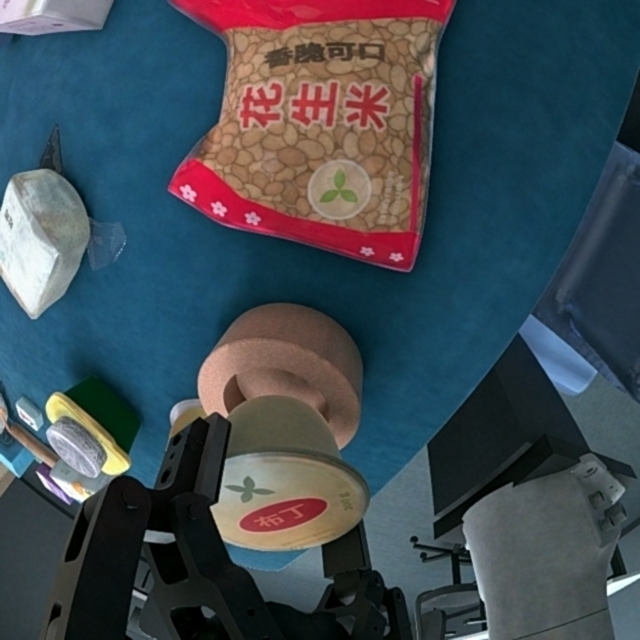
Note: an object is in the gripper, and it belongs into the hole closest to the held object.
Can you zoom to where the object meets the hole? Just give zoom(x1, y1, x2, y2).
zoom(150, 330, 400, 580)
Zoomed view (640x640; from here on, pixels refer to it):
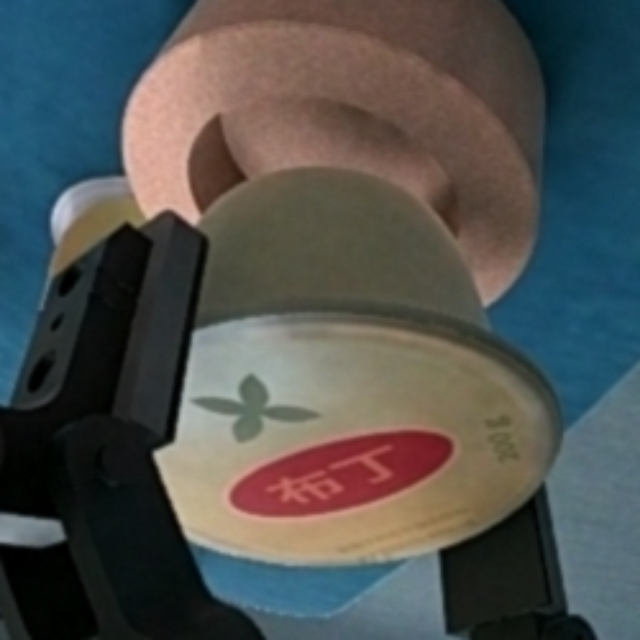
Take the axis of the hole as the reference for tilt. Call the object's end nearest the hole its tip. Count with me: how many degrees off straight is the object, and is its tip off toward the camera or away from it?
9 degrees, away from the camera.
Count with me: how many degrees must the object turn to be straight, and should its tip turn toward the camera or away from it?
9 degrees, toward the camera.
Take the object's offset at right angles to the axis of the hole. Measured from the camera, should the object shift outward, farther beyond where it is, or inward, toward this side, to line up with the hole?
Outward
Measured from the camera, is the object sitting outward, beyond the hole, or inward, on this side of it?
Inward
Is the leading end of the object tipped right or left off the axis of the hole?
Left
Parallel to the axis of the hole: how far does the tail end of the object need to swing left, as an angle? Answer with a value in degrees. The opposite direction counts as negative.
12
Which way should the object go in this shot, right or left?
It should go left.
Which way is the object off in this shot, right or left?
It's off to the right.
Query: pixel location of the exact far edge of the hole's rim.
[293, 286]
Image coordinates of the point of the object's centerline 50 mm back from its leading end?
[325, 469]
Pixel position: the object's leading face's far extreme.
[296, 346]
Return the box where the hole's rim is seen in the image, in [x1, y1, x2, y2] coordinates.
[188, 94, 459, 297]
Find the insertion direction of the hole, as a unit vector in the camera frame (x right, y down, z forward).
[0.14, -0.47, 0.87]
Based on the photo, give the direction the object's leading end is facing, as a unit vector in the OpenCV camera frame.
[-0.12, -0.40, 0.91]
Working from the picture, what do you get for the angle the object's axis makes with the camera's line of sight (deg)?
43 deg
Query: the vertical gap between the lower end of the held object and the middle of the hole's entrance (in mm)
19 mm
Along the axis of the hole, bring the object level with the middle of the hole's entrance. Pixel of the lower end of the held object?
[341, 202]
